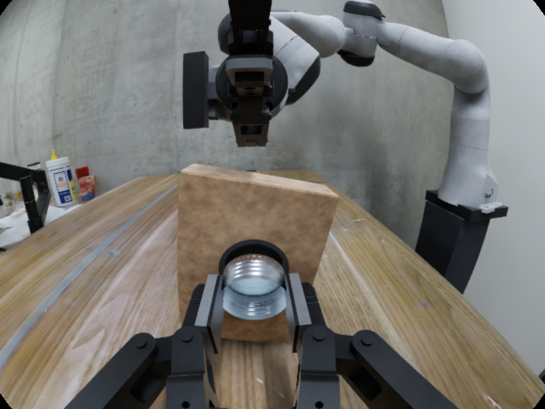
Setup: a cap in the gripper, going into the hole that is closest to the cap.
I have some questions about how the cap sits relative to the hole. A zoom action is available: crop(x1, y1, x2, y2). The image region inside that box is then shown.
crop(190, 190, 320, 320)
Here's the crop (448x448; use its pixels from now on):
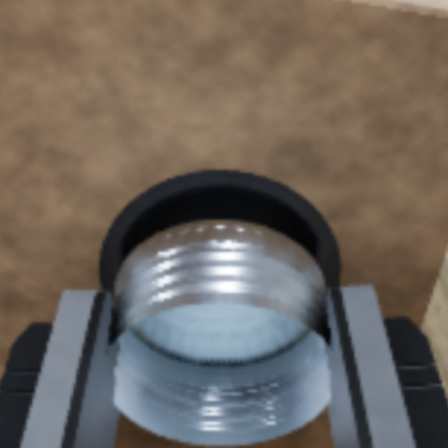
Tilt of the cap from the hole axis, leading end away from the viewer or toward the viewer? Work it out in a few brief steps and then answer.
If it were straight, the cap would be seen about 36° from end-on
It's seen about 46° from end-on
Its rear end leans 46 - 36 = 10° away from the viewer, so its leading end points toward the viewer
Answer: toward
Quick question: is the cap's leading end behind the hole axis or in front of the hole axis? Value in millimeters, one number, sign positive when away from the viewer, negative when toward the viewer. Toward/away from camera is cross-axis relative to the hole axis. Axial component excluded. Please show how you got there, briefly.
Leading end at [220, 296], hole at [220, 277]
Gap along the axis ≈ 5.5 mm
Pushed straight in, it lands at [220, 277]
Its miss has a component of 0.3 px away from the viewer
Scale that way ≈ 4.71 px/mm
Offset = 0.3 / 4.71 = 0.1 mm
Answer: +0.1
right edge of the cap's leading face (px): [325, 294]
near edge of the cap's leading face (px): [218, 216]
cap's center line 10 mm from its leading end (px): [220, 341]
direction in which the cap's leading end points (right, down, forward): [-0.06, -0.46, 0.88]
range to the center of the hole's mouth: 13.7 cm
